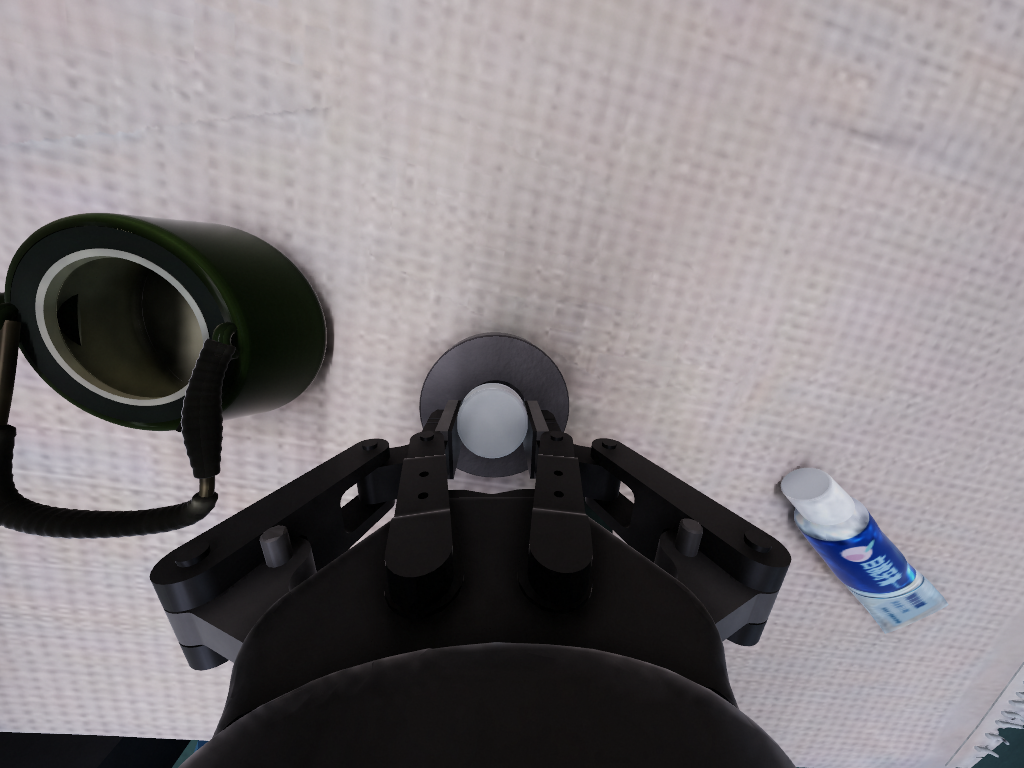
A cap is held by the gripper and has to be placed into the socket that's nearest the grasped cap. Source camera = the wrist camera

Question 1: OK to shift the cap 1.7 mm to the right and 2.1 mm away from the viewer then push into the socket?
No. Tilt the cap's tail end 10.8 degrees away from the viewer, pivoting on its leading end. Then make that move, and slide it straight in.

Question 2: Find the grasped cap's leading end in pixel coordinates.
(492, 416)

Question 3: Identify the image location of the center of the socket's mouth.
(495, 410)

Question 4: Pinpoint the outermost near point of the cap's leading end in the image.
(491, 382)

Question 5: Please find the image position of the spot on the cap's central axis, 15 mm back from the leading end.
(492, 420)

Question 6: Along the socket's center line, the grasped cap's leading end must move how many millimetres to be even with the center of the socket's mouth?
14.6 mm

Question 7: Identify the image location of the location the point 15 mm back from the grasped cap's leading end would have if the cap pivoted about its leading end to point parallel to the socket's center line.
(493, 426)

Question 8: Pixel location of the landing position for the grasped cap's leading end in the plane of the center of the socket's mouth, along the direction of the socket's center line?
(492, 407)
